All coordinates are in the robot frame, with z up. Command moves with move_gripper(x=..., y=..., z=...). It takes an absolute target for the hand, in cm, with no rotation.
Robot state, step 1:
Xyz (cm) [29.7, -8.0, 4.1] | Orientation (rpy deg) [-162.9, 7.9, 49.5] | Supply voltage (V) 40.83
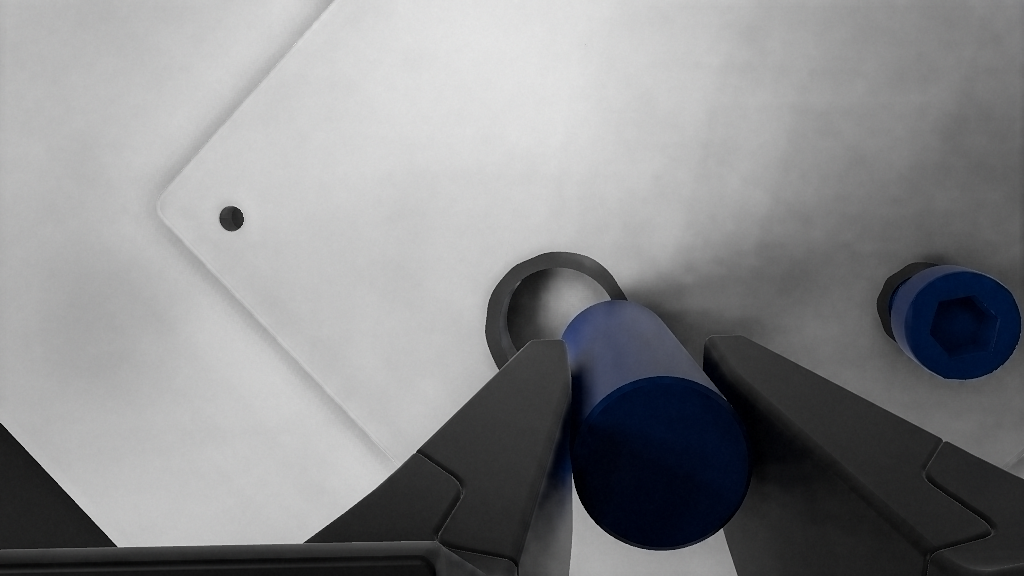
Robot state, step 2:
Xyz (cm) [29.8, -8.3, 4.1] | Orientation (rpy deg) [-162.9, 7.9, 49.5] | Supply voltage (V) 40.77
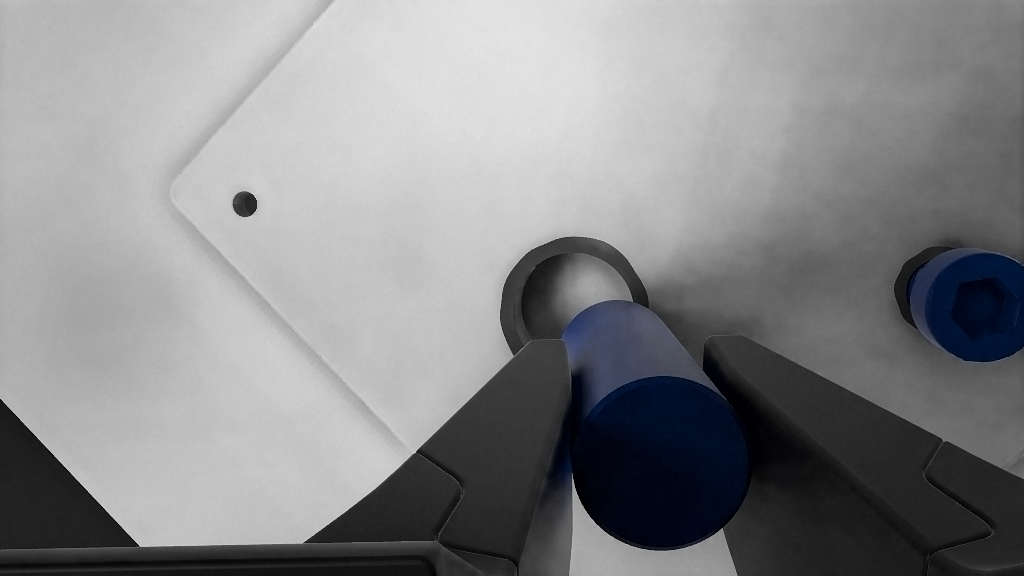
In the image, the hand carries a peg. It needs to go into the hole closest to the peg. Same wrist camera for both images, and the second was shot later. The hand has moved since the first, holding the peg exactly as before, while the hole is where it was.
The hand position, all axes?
[29.8, -8.3, 4.1]
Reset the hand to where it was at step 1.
move_gripper(x=29.7, y=-8.0, z=4.1)
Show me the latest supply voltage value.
40.77 V
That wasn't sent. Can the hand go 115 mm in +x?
move_gripper(x=41.3, y=-8.3, z=4.1)
